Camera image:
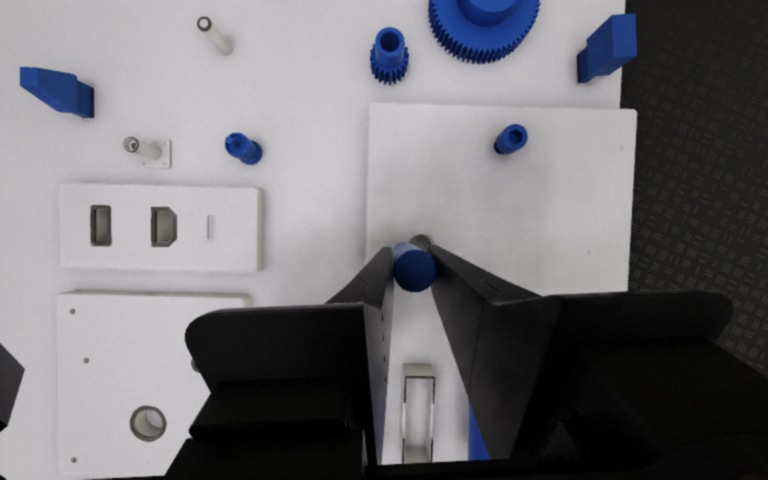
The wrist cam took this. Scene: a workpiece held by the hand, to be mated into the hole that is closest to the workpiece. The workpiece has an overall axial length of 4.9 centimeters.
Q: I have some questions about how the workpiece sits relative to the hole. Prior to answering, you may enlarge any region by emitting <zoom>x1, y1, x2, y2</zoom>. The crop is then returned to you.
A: <zoom>340, 190, 460, 310</zoom>
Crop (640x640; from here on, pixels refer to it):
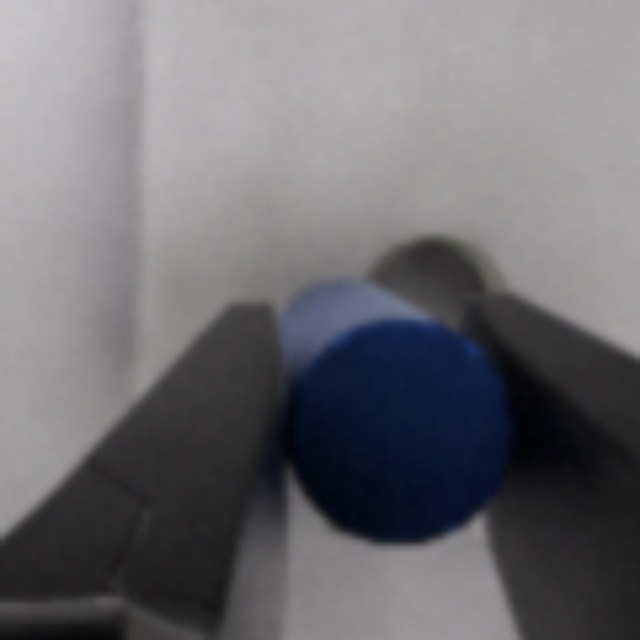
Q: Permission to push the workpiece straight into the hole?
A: Not yet. Move the workpiece 9.7 mm to the right and 3.9 mm toward the top of the picture. Then slide it straight in.
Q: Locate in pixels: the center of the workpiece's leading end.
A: (343, 353)
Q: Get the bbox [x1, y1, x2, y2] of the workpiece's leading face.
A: [268, 278, 418, 428]
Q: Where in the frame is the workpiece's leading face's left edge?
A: (268, 353)
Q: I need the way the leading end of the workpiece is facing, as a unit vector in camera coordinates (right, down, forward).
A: [0.00, -0.05, 1.00]
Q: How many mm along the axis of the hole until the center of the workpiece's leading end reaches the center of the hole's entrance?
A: Hard to tell from nearly end-on: probably 0 to 9 mm. A side view would help.
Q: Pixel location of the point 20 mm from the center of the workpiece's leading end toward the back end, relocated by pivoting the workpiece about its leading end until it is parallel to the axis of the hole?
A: (361, 373)
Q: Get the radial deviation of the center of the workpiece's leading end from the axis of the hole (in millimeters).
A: 10.5
